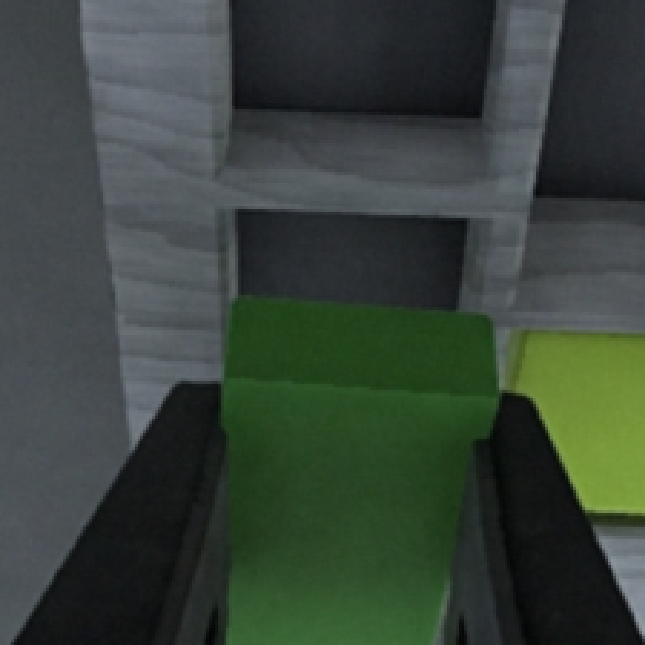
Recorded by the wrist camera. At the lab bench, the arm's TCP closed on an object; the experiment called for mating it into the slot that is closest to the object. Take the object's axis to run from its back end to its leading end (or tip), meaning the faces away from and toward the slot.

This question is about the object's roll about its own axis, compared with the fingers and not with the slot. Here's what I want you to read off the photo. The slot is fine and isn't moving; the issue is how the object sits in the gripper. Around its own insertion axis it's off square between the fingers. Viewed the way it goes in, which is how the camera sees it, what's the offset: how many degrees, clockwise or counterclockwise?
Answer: 2 degrees clockwise
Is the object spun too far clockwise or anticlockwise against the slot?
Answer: clockwise
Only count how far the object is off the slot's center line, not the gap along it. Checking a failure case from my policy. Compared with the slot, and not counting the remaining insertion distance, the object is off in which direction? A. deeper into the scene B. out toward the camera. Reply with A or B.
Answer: B
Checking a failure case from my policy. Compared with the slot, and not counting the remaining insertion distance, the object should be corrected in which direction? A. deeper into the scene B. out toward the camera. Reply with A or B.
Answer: A
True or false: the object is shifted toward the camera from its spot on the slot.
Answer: True
